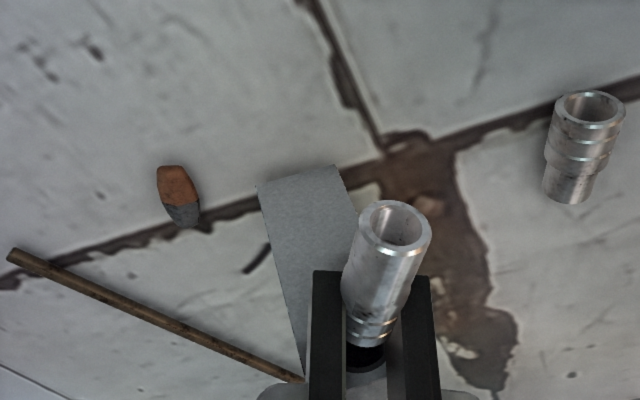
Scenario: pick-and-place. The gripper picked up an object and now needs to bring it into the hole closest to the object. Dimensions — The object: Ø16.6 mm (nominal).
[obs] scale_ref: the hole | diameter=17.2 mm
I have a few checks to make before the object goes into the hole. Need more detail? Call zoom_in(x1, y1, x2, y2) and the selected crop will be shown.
zoom_in(270, 180, 490, 400)
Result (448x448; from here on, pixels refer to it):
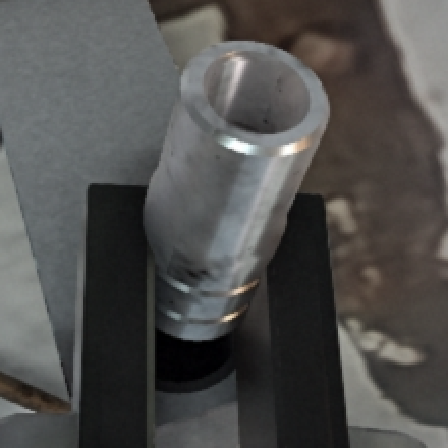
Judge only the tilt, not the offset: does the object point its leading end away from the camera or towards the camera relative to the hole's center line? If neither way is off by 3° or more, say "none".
none
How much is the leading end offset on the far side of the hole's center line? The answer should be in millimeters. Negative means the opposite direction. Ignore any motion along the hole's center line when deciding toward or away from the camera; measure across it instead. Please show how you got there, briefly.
Leading end at (189, 284), hole at (179, 323)
Gap along the axis ≈ 13.4 mm
Pushed straight in, it lands at (194, 332)
Its miss has a component of 10.4 px towards the camera
Scale that way ≈ 6.55 px/mm
Offset = 10.4 / 6.55 = 1.6 mm
Answer: -1.6
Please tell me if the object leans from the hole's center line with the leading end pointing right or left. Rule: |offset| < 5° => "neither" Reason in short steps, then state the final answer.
Leading end at (189, 284)
30 mm back along its center line: (237, 144)
If it were straight, that would be at (174, 143)
The difference has a component of 62.9 px right
At about 9.18 px/mm, that's 62.9 / 9.18 = 6.9 mm
Its rear end leans asin(6.9 / 30) = 13° that way, so its leading end points left
Answer: Left
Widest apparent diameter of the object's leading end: 128 px
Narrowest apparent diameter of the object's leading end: 109 px
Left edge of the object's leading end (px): (126, 283)
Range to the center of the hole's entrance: 14.7 cm
